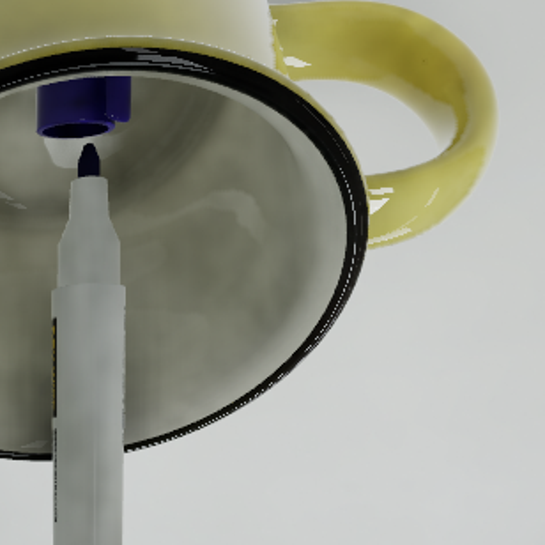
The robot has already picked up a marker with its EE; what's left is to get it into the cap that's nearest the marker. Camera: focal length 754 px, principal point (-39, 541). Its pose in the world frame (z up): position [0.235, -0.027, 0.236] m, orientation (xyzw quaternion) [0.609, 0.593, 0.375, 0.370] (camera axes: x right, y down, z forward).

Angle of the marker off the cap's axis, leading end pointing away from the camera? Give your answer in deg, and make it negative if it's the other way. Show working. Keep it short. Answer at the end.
If it were straight, the marker would be seen about 79° from end-on
It's seen about 70° from end-on
Its back end leans 79 - 70 = 9° closer to the camera, so its leading end points farther from the camera
Final answer: 9
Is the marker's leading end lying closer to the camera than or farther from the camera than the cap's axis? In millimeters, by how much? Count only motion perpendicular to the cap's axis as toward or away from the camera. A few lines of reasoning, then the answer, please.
Leading end at (89, 142), cap at (75, 130)
Gap along the axis ≈ 2.4 mm
Pushed straight in, it lands at (89, 129)
Its miss has a component of 0.3 px closer to the camera
Scale that way ≈ 1.13 px/mm
Offset = 0.3 / 1.13 = 0.3 mm
Final answer: 0.3 mm closer
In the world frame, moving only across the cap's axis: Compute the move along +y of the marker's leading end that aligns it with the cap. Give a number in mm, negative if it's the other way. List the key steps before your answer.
Move right ≈ -2.8 mm, along [-0.11, 0.99, 0.10]
Move farther from the camera ≈ 0.3 mm, along [0.72, 0.15, -0.68]
y: -2.8 × 0.99 + 0.3 × 0.15 = -2.7 mm
Final answer: -2.7
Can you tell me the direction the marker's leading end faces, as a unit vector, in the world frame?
[-0.56, 0.01, -0.83]
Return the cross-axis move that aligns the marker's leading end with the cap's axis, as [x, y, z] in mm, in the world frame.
[0.5, -2.7, -0.5]
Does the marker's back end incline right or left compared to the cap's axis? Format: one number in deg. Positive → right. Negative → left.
1
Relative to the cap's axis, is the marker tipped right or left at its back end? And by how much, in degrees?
1 degree right
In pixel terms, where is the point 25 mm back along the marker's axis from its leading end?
(88, 272)
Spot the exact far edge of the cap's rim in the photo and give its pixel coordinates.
(75, 137)
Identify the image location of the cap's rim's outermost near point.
(75, 123)
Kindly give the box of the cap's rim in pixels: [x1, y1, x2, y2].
[42, 122, 108, 138]
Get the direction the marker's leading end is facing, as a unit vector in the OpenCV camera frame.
[-0.02, -0.99, -0.13]
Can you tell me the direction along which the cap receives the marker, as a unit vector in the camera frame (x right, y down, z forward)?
[-0.02, -0.96, -0.29]
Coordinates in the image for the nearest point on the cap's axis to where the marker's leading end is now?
(75, 143)
